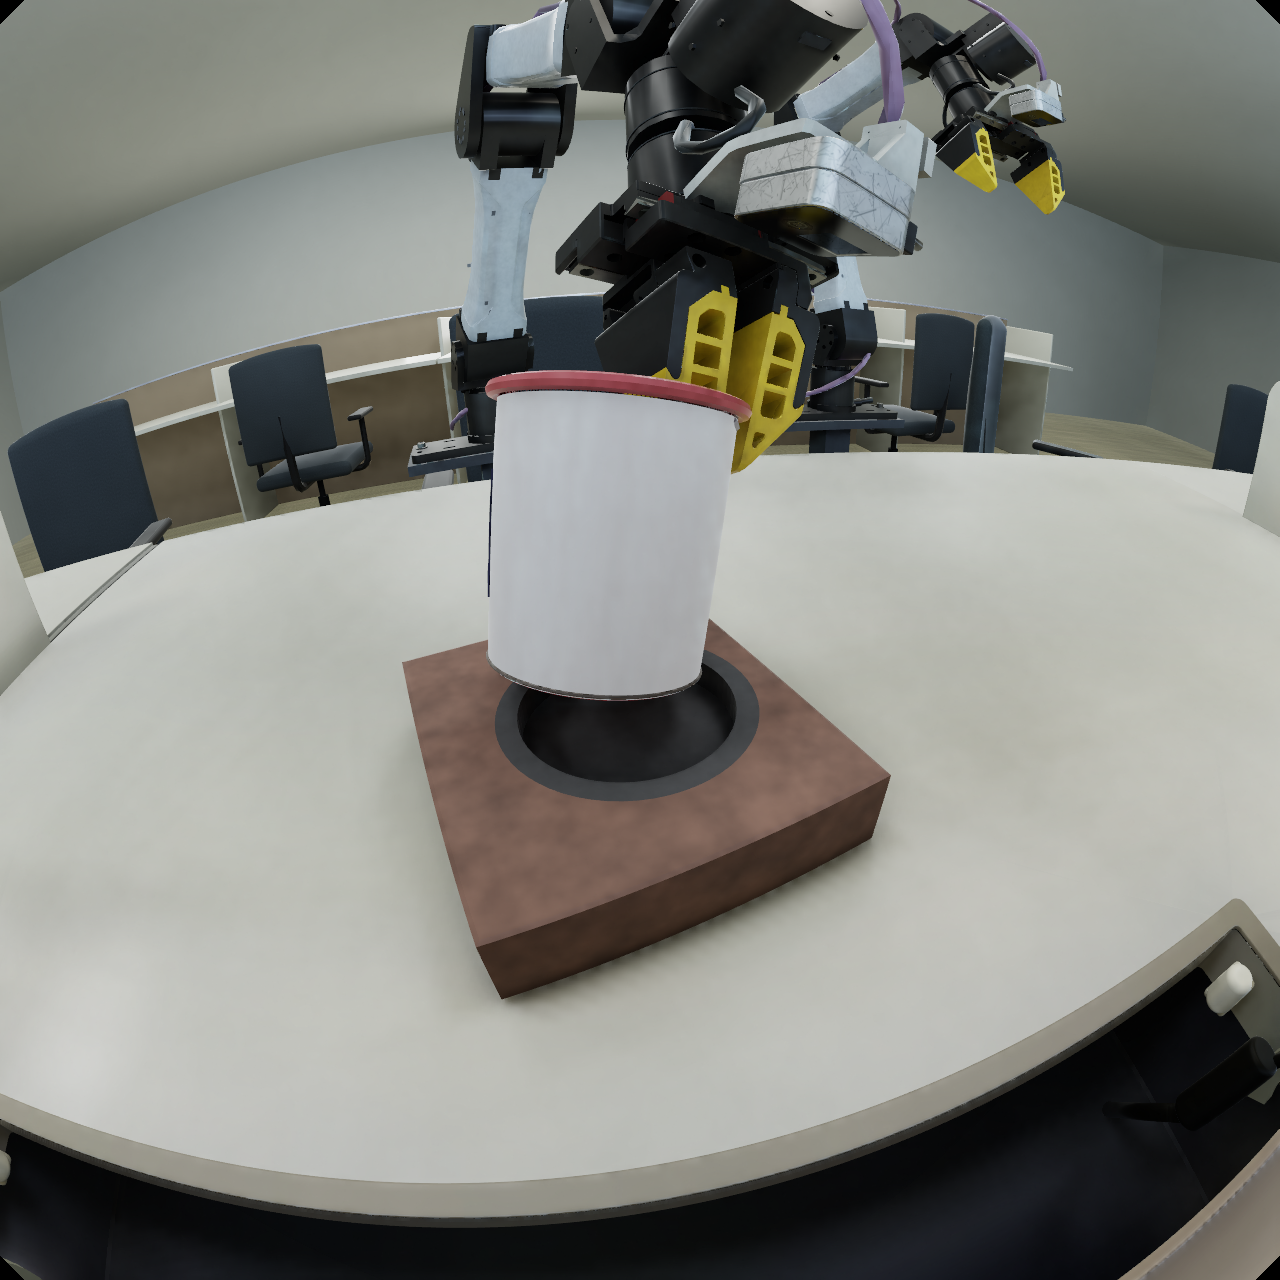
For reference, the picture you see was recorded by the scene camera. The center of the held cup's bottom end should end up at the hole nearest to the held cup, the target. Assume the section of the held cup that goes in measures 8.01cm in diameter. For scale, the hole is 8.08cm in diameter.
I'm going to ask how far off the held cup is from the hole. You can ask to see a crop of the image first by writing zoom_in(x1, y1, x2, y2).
zoom_in(260, 290, 850, 880)
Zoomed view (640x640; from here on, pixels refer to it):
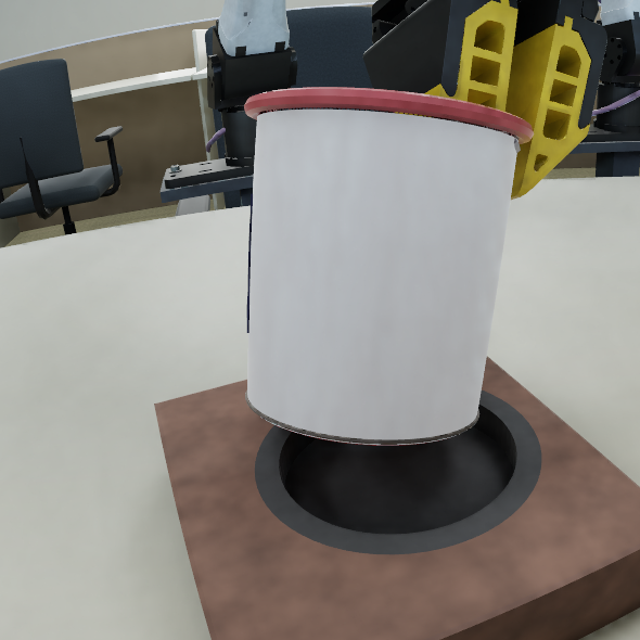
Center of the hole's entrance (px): [397, 450]
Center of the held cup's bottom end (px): [362, 404]
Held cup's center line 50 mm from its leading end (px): [375, 259]
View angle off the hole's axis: 53°
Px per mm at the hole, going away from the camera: 1.8
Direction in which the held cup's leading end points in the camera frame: [-0.10, 0.96, 0.27]
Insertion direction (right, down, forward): [0.04, 0.86, 0.52]
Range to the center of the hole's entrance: 22.6 cm
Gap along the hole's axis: 12 mm
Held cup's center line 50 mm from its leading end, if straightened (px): [350, 268]
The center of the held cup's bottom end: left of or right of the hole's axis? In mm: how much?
Left, 11 mm
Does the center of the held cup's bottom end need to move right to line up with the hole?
Yes
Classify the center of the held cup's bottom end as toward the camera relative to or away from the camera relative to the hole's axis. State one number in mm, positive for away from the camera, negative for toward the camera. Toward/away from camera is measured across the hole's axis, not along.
11
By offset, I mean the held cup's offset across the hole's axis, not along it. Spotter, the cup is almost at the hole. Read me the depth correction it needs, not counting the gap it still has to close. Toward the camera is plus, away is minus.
+11 mm
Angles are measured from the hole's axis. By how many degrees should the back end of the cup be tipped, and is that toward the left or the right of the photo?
9°, toward the left.
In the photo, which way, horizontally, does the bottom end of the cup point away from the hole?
Left
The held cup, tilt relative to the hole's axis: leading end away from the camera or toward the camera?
Toward
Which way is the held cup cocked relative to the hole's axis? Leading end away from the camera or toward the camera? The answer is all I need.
Toward
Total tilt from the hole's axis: 17°
